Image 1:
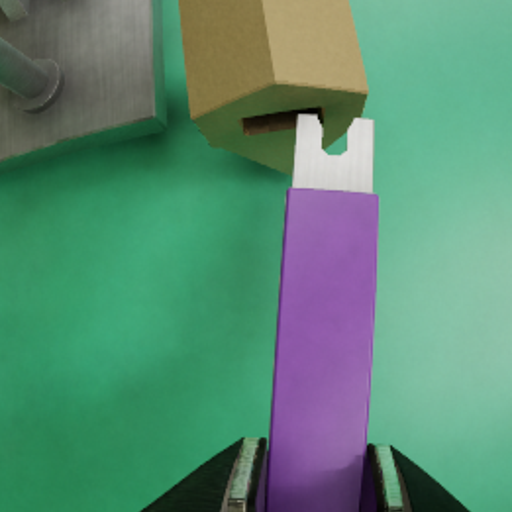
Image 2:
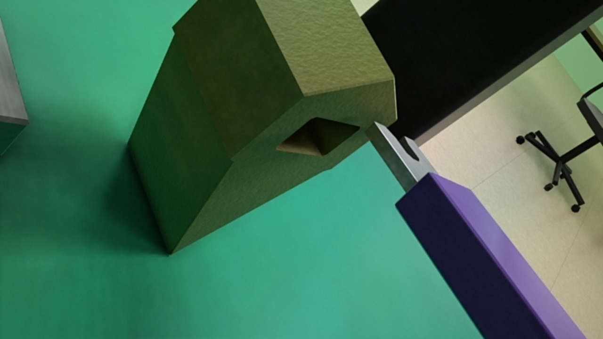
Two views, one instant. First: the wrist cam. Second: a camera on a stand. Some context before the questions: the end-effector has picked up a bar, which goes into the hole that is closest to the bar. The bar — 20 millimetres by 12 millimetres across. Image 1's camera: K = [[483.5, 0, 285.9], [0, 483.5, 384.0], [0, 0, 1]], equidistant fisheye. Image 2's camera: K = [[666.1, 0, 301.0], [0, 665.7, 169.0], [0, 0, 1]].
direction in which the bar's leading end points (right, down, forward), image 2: [-0.41, -0.70, 0.59]
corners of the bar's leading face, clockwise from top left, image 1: (297, 113), (374, 118), (372, 127), (297, 121)

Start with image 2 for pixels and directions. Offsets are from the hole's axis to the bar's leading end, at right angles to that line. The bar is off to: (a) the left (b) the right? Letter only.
b

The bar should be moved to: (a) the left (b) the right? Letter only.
a
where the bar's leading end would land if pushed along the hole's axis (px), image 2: (378, 117)
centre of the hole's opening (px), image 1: (282, 121)

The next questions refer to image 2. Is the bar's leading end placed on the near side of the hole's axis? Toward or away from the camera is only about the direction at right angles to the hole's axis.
no

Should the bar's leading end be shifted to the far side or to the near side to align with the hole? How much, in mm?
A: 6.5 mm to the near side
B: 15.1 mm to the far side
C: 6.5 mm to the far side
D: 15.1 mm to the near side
A
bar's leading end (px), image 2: (389, 136)

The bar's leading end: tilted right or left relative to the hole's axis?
left
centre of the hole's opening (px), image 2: (319, 137)

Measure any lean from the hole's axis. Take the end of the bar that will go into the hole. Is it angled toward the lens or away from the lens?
Away from the lens
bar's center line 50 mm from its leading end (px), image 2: (503, 294)
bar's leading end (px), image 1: (335, 119)
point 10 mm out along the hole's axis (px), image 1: (288, 155)
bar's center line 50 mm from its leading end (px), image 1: (324, 325)
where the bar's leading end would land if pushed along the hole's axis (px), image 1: (331, 98)

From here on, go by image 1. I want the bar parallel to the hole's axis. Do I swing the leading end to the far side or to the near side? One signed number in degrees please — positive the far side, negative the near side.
-11

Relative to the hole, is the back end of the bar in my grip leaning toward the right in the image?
No

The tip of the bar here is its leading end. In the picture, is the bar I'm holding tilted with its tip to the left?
No
